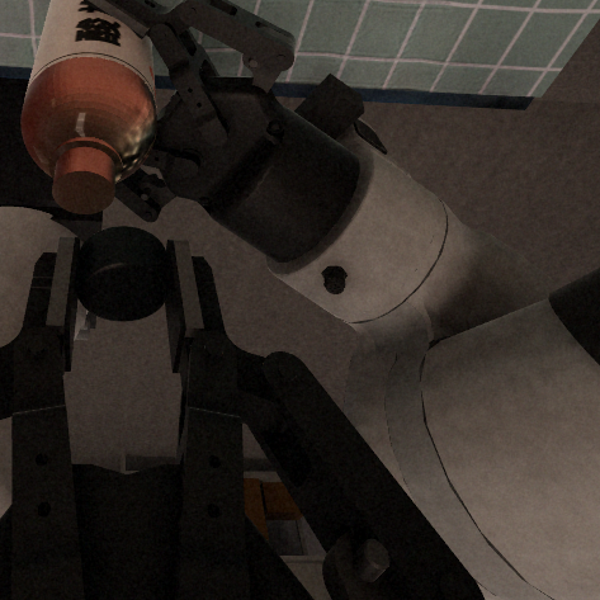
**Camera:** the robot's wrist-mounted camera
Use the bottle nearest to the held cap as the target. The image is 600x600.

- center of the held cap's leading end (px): [122, 257]
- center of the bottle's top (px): [83, 193]
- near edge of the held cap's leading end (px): [125, 225]
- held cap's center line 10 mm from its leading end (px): [122, 279]
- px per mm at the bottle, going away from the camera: 1.7
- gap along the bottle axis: 31.3 mm
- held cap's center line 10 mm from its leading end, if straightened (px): [122, 281]
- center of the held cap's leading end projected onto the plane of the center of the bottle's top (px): [123, 192]
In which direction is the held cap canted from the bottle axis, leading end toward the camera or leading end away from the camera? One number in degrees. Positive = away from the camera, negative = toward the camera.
7
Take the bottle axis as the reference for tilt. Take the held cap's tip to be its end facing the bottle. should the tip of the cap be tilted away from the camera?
no
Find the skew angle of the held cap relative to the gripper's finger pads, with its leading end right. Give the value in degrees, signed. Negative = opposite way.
1
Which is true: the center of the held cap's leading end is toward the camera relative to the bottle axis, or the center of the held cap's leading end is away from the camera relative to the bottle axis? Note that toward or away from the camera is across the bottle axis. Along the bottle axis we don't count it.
toward
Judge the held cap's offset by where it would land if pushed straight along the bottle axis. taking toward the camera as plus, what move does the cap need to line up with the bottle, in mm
-1.5 mm
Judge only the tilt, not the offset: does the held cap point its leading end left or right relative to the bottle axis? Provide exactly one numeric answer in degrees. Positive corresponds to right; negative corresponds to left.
0
